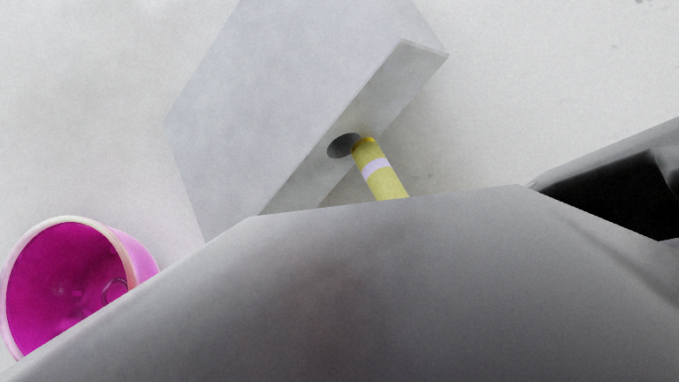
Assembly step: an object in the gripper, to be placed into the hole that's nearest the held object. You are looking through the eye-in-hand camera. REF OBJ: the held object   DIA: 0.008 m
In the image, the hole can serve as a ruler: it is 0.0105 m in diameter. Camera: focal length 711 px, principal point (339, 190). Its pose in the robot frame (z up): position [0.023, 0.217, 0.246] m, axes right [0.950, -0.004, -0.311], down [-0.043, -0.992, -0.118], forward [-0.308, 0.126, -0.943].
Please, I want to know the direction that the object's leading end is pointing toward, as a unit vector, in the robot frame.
[-0.51, 0.83, -0.24]
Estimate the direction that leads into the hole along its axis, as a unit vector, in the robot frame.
[-0.49, 0.83, -0.27]
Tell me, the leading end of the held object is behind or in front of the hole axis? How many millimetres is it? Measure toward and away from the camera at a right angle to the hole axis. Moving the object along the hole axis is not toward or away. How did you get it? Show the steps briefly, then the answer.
Leading end at (361, 145), hole at (344, 145)
Gap along the axis ≈ 0.4 mm
Pushed straight in, it lands at (361, 144)
Its miss has a component of 7.0 px away from the viewer
Scale that way ≈ 1.99 px/mm
Offset = 7.0 / 1.99 = 3.5 mm
Final answer: 3.5 mm behind
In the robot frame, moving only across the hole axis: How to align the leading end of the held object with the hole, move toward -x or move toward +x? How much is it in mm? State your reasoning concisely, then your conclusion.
Move to the right ≈ -4.4 mm, along [0.87, 0.46, -0.17]
Move away from the viewer ≈ -3.5 mm, along [-0.02, -0.32, -0.95]
x: -4.4 × 0.87 + -3.5 × -0.02 = -3.8 mm
Final answer: 3.8 mm -x
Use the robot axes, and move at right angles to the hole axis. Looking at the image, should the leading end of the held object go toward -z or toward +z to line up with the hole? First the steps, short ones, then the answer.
Move to the right ≈ -4.4 mm, along [0.87, 0.46, -0.17]
Move away from the viewer ≈ -3.5 mm, along [-0.02, -0.32, -0.95]
z: -4.4 × -0.17 + -3.5 × -0.95 = 4.1 mm
Final answer: +z
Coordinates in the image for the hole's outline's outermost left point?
(327, 155)
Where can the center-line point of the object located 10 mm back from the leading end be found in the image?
(377, 172)
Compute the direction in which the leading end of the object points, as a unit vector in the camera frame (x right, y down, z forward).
[-0.41, -0.77, 0.48]
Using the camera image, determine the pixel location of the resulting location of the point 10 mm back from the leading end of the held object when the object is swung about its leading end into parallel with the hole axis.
(376, 172)
